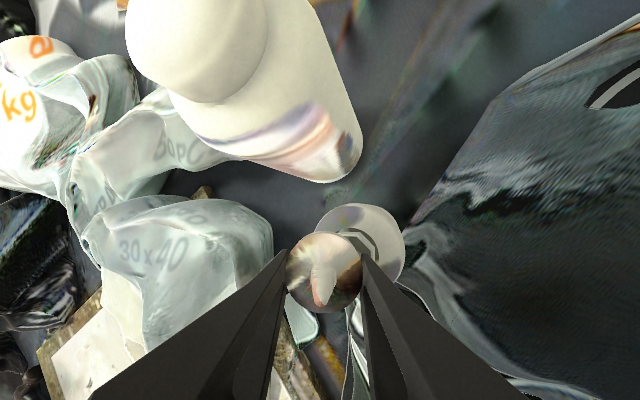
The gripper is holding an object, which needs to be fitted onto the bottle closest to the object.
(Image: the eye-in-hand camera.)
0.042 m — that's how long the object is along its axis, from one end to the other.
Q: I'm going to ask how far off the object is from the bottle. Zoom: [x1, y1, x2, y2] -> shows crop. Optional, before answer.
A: [190, 160, 390, 360]
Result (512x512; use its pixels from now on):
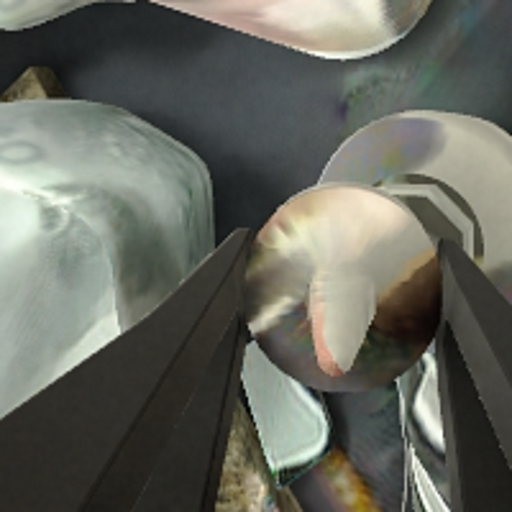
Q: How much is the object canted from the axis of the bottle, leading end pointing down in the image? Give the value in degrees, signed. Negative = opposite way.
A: -1
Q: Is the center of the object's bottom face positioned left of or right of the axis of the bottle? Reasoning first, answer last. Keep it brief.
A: Leading end at (343, 271), bottle at (403, 254)
Gap along the axis ≈ 14.9 mm
Pushed straight on, it lands at (362, 254)
Its miss has a component of 41.1 px left
Scale that way ≈ 4.29 px/mm
Offset = 41.1 / 4.29 = 9.6 mm
Answer: left
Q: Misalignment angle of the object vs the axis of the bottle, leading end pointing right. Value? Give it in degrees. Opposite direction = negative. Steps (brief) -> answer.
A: Leading end at (343, 271)
30 mm back along its center line: (338, 327)
If it were straight, that would be at (288, 321)
The difference has a component of 47.7 px right
At about 6.19 px/mm, that's 47.7 / 6.19 = 7.7 mm
Its tail end leans asin(7.7 / 30) = 15° that way, so its leading end points left
Answer: -15
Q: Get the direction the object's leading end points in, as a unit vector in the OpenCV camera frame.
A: [0.05, 0.02, 1.00]
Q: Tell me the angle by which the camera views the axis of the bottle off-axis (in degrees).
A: 17°
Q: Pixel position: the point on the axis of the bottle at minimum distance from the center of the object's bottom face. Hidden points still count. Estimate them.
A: (389, 271)
